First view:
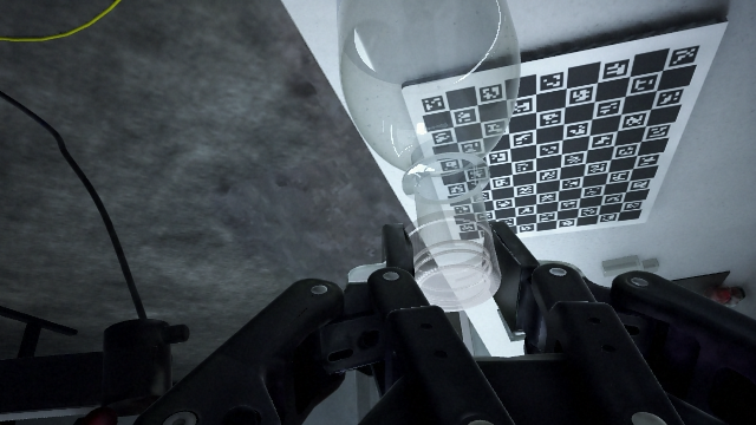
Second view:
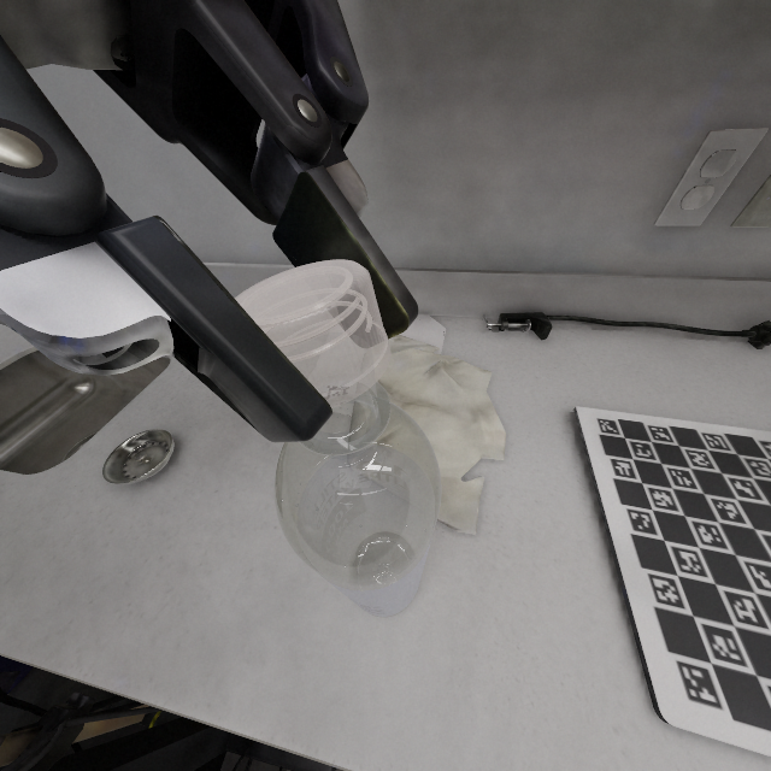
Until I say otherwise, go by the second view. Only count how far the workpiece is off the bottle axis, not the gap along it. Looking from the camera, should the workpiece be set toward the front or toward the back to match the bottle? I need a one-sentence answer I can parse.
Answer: It should be set toward the back.

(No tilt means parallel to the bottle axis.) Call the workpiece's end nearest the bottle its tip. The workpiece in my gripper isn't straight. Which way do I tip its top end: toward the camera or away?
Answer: Toward the camera.

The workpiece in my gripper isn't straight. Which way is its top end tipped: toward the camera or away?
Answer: Away from the camera.

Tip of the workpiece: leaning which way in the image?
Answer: Right
